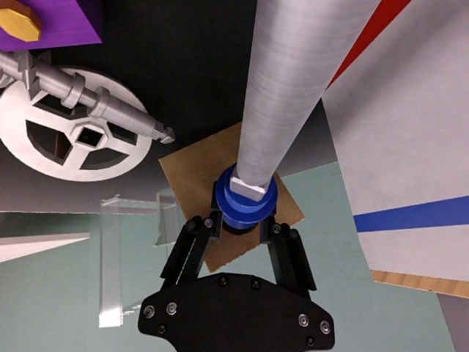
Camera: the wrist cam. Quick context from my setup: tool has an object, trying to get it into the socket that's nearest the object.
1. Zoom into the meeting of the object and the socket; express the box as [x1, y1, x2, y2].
[170, 120, 320, 270]
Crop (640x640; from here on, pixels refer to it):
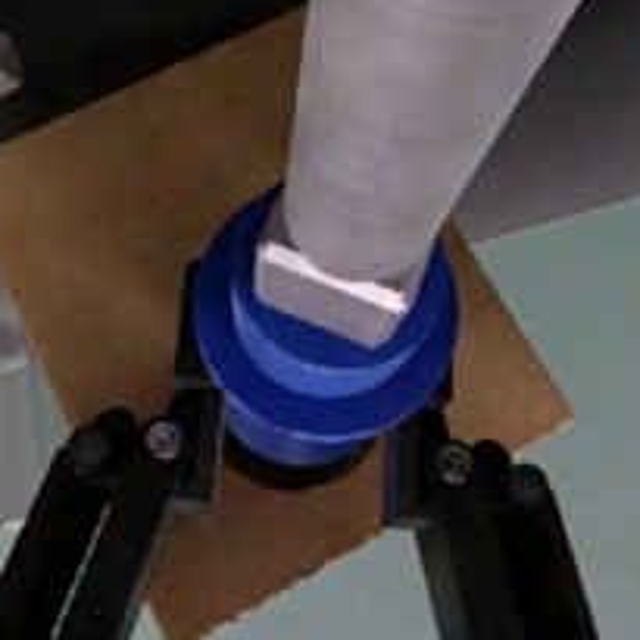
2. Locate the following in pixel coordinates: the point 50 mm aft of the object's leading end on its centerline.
[330, 290]
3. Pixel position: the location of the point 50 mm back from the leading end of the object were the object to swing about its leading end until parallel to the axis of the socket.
[324, 315]
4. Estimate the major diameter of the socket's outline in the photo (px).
192 px
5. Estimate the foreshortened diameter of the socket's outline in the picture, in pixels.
187 px
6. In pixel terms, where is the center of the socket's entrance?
[293, 392]
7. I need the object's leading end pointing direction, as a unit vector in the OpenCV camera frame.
[-0.04, 0.35, 0.93]
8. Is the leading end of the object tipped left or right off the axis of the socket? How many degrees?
Left, 1°
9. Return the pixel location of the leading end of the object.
[302, 373]
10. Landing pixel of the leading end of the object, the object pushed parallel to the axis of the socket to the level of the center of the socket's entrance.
[299, 379]
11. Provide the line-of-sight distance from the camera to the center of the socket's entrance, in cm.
15.5 cm
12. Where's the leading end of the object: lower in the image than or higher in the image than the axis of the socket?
Higher
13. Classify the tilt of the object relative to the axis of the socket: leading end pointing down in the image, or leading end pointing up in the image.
Down
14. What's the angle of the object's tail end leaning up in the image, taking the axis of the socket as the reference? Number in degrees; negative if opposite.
+3
